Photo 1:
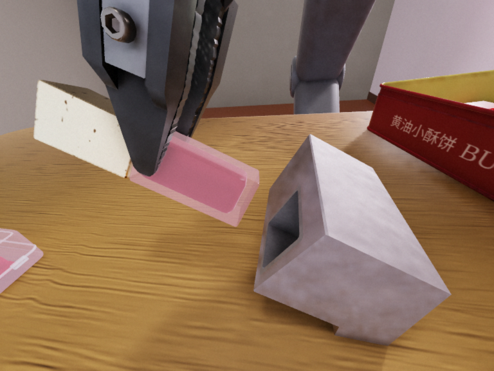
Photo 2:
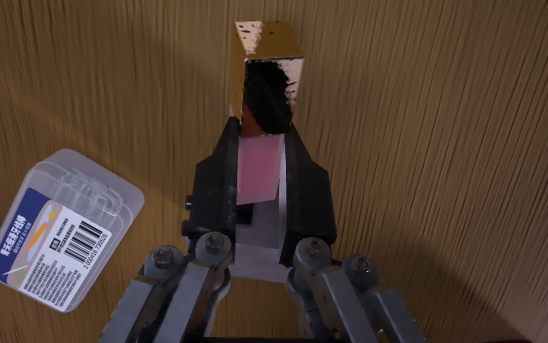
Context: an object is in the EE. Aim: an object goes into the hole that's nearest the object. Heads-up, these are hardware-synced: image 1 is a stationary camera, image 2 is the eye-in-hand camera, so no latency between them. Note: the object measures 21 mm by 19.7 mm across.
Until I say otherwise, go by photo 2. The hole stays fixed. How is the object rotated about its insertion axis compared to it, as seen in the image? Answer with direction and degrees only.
counterclockwise 20 degrees
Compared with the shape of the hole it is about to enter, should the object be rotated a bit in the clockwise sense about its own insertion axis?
Yes
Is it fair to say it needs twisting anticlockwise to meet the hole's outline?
No
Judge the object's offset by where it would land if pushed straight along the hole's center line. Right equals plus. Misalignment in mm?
9.2 mm
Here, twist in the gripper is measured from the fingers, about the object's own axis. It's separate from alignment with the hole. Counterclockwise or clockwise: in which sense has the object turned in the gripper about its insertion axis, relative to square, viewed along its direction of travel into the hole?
Counterclockwise
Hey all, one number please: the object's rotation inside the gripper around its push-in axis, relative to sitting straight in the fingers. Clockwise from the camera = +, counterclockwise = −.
-13°
